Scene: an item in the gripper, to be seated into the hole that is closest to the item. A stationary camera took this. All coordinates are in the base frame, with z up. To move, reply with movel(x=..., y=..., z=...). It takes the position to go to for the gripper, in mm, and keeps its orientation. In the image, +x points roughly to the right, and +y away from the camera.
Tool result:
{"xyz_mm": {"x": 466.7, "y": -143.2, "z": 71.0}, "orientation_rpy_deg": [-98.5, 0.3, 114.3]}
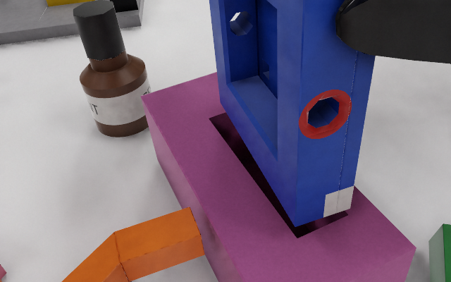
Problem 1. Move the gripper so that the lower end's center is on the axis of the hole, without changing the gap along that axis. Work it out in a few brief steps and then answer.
Now at {"x": 466.7, "y": -143.2, "z": 71.0}
Move by {"x": -2.8, "y": 1.4, "z": 0.0}
x: 466.7 - 2.8 = 463.9
y: -143.2 + 1.4 = -141.8
z: 71.0 + 0.0 = 71.0
=> movel(x=463.9, y=-141.8, z=71.0)

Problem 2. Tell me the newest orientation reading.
[-98.5, 0.3, 114.3]
